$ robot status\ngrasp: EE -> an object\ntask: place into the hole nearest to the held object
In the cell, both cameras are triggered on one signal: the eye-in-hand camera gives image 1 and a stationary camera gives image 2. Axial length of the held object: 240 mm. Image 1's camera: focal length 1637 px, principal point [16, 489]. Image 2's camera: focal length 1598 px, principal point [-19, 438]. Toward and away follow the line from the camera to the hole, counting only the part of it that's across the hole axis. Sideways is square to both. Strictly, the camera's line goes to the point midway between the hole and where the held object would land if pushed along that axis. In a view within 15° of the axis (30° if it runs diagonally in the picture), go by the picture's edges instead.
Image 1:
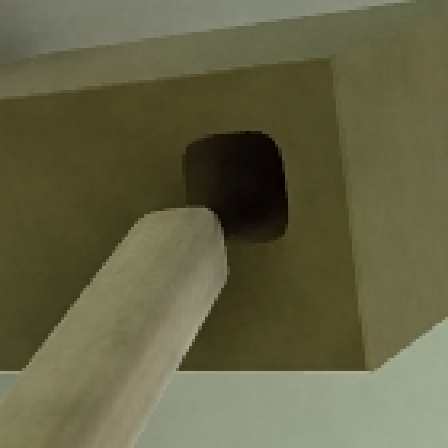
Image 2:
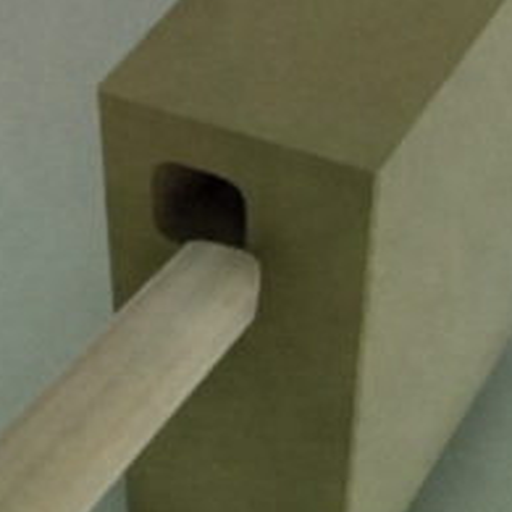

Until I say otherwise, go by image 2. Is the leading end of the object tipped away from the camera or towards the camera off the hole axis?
Away
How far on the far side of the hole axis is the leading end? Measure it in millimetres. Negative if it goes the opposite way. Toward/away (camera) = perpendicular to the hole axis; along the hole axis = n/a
1.4
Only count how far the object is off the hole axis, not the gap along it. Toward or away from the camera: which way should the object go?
Toward the camera
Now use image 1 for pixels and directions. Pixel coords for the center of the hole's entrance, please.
[235, 189]
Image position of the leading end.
[182, 249]
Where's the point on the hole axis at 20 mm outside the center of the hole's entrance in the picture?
[113, 245]
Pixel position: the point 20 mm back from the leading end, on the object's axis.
[129, 330]
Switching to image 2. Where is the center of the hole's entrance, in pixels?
[198, 211]
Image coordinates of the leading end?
[220, 281]
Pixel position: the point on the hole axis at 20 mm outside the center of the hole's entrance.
[82, 352]
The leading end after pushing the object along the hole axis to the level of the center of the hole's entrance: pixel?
[239, 257]
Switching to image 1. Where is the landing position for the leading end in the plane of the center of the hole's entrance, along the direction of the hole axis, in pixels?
[202, 239]
